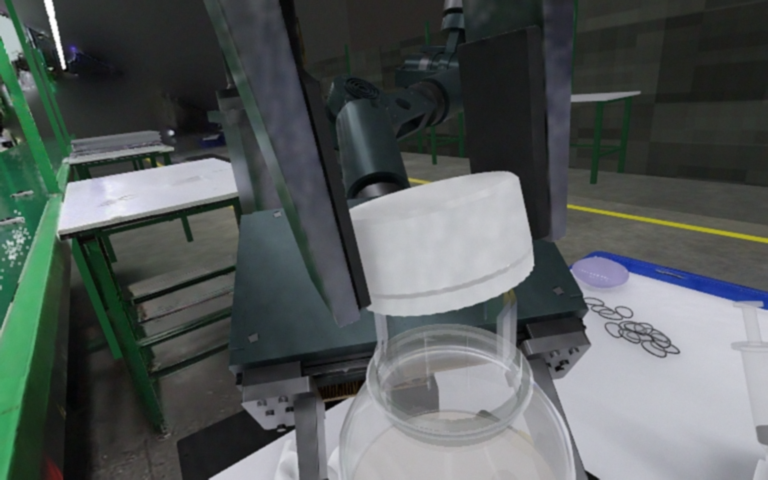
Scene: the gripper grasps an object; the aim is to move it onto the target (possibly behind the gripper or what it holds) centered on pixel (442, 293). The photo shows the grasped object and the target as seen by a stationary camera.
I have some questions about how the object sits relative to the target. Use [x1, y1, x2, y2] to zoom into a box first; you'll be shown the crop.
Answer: [300, 180, 550, 430]
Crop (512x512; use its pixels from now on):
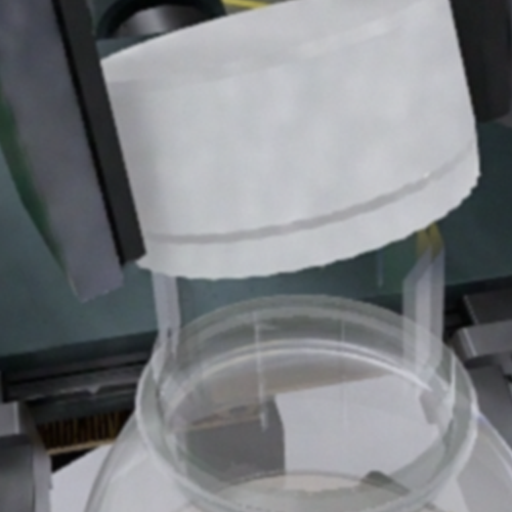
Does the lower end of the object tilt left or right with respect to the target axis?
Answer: Right
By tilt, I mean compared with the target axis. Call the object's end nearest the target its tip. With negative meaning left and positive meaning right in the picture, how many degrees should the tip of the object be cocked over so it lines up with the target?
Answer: -10°
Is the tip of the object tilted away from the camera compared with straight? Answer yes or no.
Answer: no
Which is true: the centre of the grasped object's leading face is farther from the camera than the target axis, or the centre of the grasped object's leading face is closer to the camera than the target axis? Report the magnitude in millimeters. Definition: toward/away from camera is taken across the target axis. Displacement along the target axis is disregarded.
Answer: 4.4 mm closer
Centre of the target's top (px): (292, 232)
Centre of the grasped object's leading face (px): (292, 195)
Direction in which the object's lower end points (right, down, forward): [0.26, 0.94, 0.21]
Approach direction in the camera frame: [0.10, 0.93, 0.35]
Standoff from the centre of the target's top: 6.8 mm
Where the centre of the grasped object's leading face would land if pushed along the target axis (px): (295, 251)
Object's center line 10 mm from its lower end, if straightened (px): (287, 108)
